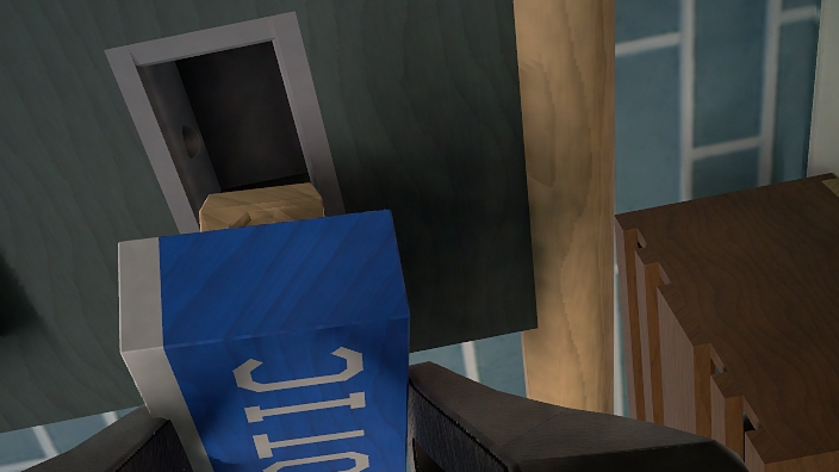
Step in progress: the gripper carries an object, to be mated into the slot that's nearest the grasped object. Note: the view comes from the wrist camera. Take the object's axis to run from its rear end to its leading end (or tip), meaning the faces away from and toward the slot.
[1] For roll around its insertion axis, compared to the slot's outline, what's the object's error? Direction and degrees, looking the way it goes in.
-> Clockwise 7°
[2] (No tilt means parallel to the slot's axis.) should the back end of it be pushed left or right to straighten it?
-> left
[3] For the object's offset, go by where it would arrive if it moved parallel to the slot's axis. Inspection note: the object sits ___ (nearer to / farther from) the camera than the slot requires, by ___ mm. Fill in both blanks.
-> Farther from, 13 mm
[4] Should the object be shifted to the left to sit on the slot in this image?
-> Yes
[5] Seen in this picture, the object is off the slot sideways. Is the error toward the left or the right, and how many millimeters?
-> Toward the right, 4 mm
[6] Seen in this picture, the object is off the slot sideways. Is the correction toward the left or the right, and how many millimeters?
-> Toward the left, 4 mm
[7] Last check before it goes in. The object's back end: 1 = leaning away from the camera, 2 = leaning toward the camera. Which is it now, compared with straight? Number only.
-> 1
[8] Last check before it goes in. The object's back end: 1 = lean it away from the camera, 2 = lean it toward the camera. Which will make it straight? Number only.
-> 2
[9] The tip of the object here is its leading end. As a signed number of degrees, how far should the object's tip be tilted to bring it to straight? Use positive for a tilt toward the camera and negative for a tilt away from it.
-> -13°
